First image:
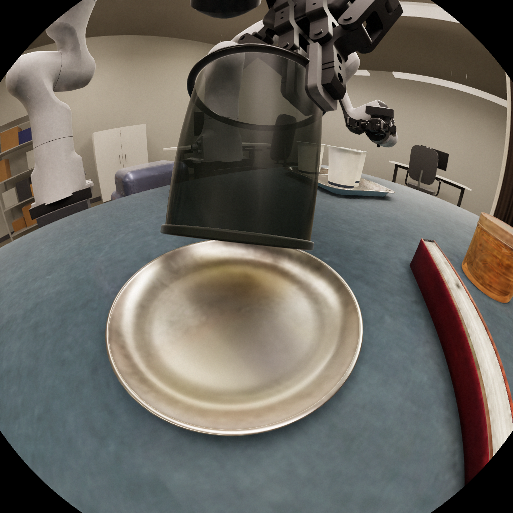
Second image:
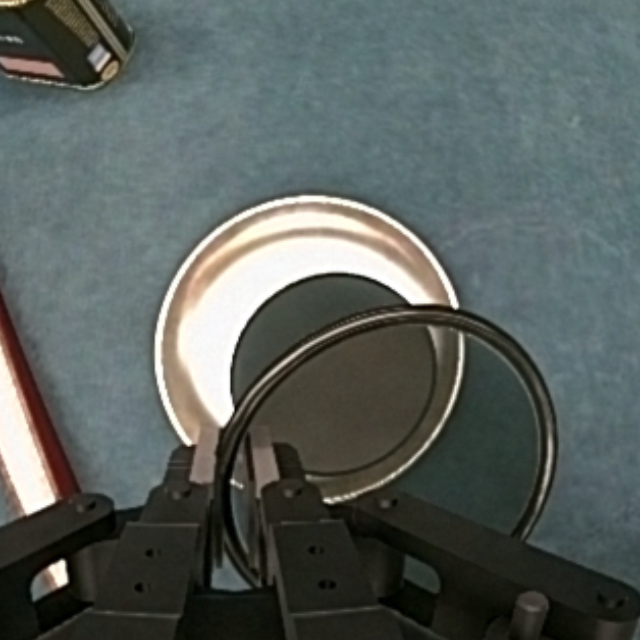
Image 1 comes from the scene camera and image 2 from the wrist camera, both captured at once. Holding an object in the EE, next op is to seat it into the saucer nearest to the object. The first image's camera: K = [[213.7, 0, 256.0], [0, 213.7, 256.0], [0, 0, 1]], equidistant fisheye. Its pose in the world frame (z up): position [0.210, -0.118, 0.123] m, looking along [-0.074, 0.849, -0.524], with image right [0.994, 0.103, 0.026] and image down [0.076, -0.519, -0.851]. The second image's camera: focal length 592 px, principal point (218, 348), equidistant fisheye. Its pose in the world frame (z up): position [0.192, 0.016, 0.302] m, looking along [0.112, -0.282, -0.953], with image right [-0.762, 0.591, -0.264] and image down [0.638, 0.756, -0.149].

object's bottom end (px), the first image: (236, 240)
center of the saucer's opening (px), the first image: (230, 297)
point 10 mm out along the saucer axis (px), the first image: (229, 282)
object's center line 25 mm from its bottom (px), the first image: (242, 197)
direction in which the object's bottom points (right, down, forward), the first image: [-0.12, 0.99, 0.08]
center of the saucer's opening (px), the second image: (306, 344)
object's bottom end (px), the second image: (334, 376)
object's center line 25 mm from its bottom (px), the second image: (347, 397)
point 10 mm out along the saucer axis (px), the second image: (303, 340)
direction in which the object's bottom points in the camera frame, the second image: [0.00, -0.25, 0.97]
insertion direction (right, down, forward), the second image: [0.26, 0.15, 0.95]
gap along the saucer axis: 22 mm
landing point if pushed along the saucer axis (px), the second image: (338, 382)
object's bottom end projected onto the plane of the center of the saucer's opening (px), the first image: (237, 273)

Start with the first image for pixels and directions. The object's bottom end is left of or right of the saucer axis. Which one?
right

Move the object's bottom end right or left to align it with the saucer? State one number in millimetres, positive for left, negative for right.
5

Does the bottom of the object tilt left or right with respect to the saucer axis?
left

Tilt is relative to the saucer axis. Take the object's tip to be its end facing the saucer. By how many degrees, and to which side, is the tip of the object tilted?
8° to the left

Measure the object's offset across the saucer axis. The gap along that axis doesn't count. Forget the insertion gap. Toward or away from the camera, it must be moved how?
Toward the camera

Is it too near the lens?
No

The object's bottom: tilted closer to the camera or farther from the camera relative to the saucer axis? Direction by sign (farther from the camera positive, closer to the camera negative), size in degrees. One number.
-26

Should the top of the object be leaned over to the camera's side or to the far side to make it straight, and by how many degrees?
To the camera's side, 26 degrees.

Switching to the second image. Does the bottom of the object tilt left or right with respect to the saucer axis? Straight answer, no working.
left

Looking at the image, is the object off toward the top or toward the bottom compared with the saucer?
It's off toward the bottom of the image.

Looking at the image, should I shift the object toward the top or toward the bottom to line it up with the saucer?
Shift it toward the top of the image.

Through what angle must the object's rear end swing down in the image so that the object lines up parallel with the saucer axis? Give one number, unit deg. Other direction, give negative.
-23
